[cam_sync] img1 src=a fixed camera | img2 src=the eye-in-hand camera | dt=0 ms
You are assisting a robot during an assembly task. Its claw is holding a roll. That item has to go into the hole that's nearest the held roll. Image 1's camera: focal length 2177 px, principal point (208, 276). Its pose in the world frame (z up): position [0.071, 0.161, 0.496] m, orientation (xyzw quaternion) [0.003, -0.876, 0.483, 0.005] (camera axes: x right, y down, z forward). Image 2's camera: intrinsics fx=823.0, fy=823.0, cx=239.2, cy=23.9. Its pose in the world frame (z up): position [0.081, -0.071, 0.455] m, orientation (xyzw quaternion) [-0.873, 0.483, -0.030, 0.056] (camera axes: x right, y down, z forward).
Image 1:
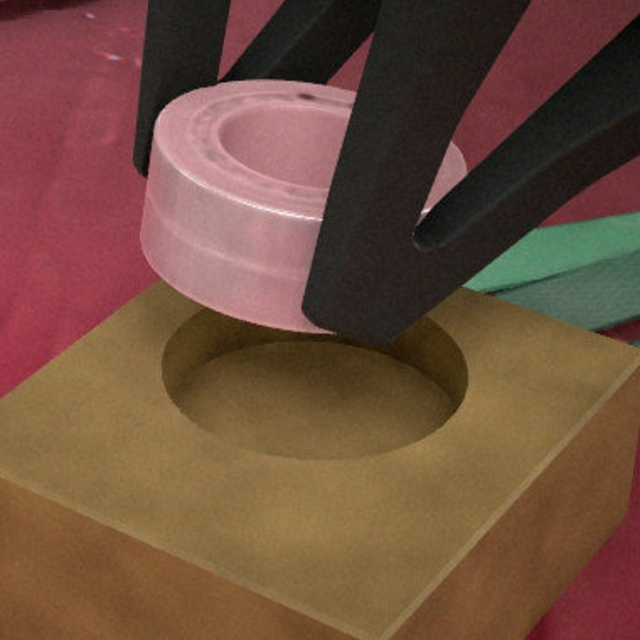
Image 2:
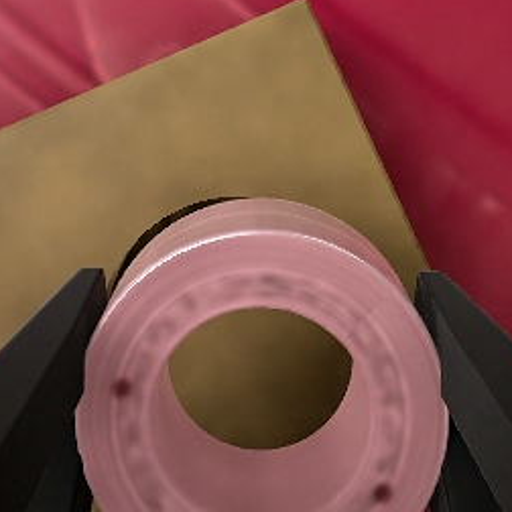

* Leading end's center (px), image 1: (292, 255)
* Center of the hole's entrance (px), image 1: (314, 367)
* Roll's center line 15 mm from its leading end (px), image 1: (309, 155)
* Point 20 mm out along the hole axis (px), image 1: (319, 243)
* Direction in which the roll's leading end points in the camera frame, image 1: [-0.13, 0.87, 0.48]
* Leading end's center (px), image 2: (259, 356)
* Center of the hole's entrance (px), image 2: (236, 340)
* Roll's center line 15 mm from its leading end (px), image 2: (261, 411)
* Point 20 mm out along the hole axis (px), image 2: (236, 380)
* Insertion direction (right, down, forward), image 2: [0.00, 0.13, 0.99]
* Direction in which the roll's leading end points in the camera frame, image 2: [0.02, -0.01, 1.00]
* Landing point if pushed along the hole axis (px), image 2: (257, 324)
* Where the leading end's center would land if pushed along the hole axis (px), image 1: (288, 361)
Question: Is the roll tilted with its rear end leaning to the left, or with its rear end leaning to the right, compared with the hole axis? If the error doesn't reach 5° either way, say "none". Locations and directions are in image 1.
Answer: Right
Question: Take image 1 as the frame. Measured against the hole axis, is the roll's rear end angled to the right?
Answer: Yes
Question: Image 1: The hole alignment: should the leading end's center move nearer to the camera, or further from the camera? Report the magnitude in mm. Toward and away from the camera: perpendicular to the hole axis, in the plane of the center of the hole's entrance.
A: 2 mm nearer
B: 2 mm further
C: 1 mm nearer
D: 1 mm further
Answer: C
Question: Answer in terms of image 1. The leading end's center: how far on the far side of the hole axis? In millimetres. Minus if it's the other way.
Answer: 1
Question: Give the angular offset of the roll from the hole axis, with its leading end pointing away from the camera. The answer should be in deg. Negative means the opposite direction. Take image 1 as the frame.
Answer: -4
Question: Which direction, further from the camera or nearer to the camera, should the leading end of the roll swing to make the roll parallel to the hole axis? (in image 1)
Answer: Further
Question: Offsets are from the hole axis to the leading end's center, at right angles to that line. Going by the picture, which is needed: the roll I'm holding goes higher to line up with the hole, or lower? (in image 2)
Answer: lower
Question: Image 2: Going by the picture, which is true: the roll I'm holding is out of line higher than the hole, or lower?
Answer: higher
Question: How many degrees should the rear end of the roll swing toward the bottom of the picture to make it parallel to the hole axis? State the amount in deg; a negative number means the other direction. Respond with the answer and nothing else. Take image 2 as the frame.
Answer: -8
